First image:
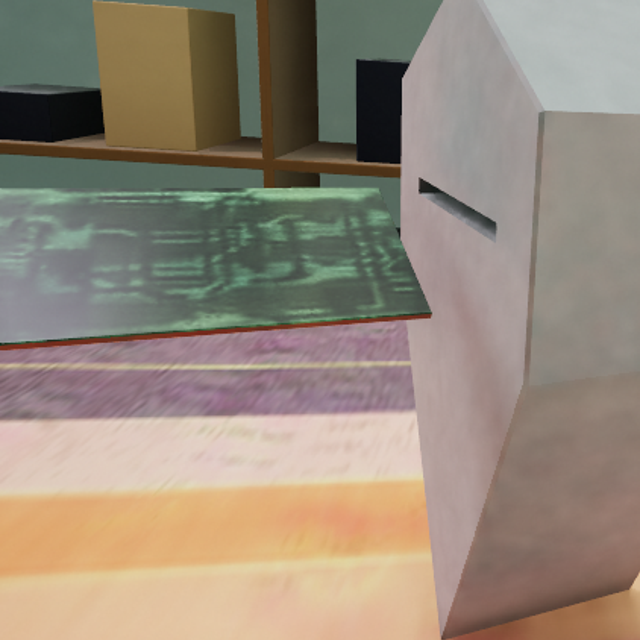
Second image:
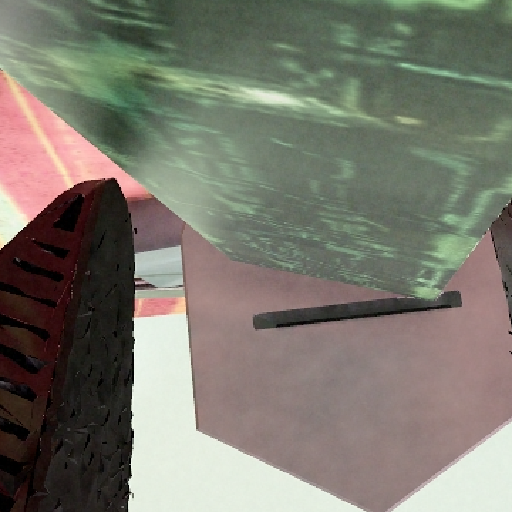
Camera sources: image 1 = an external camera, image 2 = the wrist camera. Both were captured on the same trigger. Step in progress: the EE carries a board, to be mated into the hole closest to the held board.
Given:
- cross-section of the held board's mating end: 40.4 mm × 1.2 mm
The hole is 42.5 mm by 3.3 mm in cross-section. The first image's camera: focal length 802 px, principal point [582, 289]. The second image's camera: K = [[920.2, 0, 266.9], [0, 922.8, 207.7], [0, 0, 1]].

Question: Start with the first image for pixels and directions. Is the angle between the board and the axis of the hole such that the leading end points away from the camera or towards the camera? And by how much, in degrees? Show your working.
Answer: Leading end at [402, 246]
50 mm back along its center line: [60, 259]
If it were straight, that would be at [59, 261]
The difference has a component of 1.1 px away from the camera
At about 0.8 px/mm, that's 1.1 / 0.8 = 1.4 mm
Its back end leans asin(1.4 / 50) = 2° that way, so its leading end points towards the camera
Answer: 2° towards
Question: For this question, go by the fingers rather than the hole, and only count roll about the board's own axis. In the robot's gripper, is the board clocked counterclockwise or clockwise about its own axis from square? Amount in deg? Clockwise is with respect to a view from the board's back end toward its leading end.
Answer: 18° clockwise
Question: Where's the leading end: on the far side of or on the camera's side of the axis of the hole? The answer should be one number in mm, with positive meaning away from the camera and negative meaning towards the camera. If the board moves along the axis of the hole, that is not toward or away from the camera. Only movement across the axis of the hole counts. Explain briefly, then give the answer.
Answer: Leading end at [402, 246], hole at [452, 206]
Gap along the axis ≈ 10.0 mm
Pushed straight in, it lands at [458, 243]
Its miss has a component of 3.6 px towards the camera
Scale that way ≈ 1.81 px/mm
Offset = 3.6 / 1.81 = 2.0 mm
Answer: -2.0
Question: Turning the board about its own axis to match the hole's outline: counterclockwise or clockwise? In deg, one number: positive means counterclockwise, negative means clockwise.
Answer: 18
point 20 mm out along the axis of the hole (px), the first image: [338, 208]
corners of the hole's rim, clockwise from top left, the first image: [418, 176], [497, 222], [496, 243], [418, 193]
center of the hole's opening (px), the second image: [355, 310]
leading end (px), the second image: [331, 277]
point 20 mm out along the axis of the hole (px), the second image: [350, 302]
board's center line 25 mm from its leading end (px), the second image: [324, 261]
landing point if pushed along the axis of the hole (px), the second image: [335, 282]
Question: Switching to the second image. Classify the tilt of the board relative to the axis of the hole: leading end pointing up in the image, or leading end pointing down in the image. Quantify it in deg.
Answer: 0°
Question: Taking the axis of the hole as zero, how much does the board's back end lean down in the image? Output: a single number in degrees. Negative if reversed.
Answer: 0
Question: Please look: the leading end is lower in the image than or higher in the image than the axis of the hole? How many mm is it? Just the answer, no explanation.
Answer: 5.7 mm higher
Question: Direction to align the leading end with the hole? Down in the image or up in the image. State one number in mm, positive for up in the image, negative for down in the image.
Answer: -5.7
